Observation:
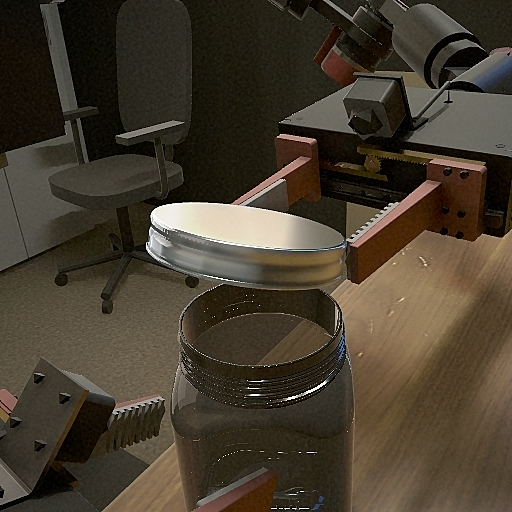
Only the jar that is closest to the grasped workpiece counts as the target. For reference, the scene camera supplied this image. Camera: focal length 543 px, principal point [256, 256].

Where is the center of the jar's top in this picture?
[260, 315]
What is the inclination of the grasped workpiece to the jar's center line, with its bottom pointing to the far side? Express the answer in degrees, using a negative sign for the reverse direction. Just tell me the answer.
-12
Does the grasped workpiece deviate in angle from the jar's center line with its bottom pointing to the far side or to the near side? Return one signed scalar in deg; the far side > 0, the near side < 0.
-12
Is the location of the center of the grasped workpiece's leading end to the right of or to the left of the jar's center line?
left
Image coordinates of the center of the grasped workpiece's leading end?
[244, 258]
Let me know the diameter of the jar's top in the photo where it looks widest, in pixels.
165
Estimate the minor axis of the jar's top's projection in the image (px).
90
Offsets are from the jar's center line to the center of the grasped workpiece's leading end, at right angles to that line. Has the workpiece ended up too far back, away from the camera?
No
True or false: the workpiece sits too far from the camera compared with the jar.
False
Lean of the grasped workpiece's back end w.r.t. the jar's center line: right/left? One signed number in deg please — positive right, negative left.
12
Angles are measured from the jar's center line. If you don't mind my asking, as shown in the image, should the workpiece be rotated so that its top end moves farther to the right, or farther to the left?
Its top end should move 12° farther to the left.
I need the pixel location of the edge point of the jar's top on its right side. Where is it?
[342, 310]
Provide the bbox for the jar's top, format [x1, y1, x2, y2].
[178, 276, 342, 367]
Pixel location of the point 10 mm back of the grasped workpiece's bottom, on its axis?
[247, 235]
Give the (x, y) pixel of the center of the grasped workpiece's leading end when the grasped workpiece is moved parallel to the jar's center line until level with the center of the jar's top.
[249, 323]
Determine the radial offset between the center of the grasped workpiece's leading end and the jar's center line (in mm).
7.5
